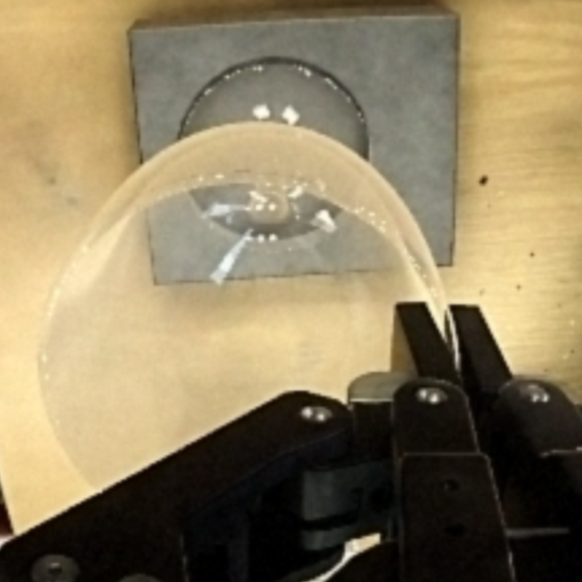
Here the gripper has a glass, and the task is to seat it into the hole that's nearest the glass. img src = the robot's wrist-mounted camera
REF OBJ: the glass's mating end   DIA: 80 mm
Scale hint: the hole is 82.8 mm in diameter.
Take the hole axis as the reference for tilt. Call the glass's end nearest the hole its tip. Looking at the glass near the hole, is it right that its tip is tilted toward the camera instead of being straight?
No
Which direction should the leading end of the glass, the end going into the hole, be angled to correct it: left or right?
left
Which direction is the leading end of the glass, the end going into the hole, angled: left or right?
right
